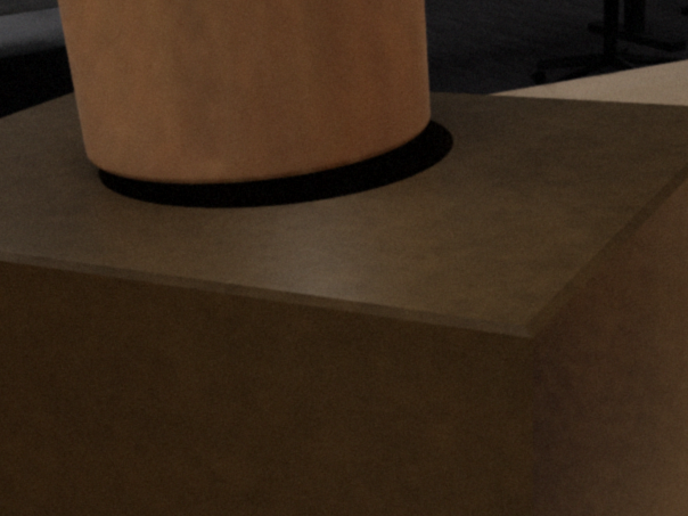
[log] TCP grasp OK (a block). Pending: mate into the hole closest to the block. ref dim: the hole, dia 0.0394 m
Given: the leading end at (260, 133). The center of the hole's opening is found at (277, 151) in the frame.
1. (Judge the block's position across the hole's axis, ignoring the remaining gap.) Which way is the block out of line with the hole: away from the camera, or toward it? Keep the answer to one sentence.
It is out of line away from the camera.
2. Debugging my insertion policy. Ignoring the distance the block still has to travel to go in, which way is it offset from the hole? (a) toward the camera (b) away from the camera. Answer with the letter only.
b
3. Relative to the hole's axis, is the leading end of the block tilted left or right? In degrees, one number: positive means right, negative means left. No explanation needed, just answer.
1
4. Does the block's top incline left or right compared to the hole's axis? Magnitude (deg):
left, 1 degree
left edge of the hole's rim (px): (97, 168)
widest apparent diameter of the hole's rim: 357 px
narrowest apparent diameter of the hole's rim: 95 px
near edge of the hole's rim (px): (284, 205)
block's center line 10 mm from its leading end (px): (249, 41)
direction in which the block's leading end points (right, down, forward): [0.08, 0.88, 0.47]
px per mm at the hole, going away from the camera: 2.4
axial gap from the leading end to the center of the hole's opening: 0.16 cm
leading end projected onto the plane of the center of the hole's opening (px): (261, 147)
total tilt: 1 degree
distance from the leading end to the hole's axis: 0.26 cm
